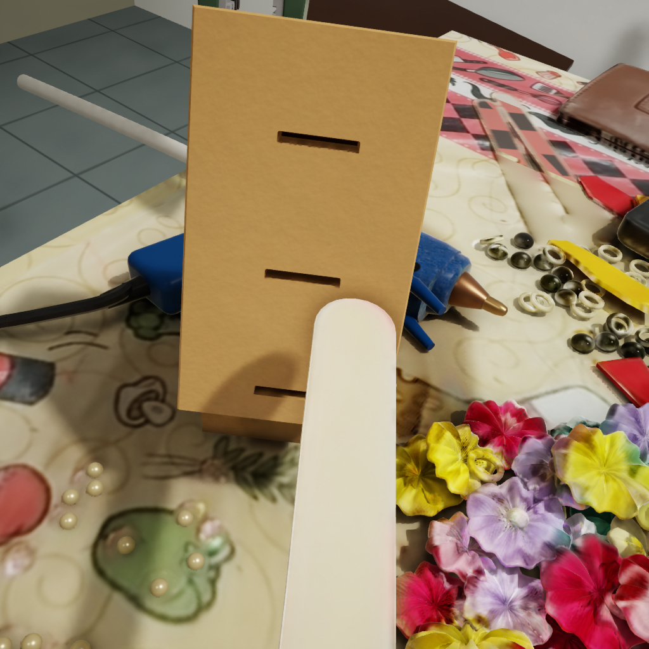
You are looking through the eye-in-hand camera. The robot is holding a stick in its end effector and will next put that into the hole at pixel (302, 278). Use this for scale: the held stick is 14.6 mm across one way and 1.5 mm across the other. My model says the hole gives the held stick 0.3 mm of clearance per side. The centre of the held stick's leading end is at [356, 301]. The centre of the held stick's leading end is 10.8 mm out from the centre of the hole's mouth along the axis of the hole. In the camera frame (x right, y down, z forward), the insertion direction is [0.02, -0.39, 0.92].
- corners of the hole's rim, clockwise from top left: [265, 268], [341, 278], [339, 288], [264, 278]
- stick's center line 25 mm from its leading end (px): [349, 416]
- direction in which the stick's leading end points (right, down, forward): [0.08, -0.75, 0.65]
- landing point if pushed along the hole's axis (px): [355, 281]
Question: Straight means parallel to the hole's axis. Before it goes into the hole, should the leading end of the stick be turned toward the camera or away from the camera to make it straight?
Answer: away
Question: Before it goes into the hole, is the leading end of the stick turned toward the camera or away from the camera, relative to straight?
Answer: toward
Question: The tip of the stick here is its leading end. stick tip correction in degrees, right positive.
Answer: -2
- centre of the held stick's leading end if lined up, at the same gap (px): [299, 297]
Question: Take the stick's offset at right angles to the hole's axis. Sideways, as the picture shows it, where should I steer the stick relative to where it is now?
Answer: Further left
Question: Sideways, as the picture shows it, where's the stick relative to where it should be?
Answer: Too far right
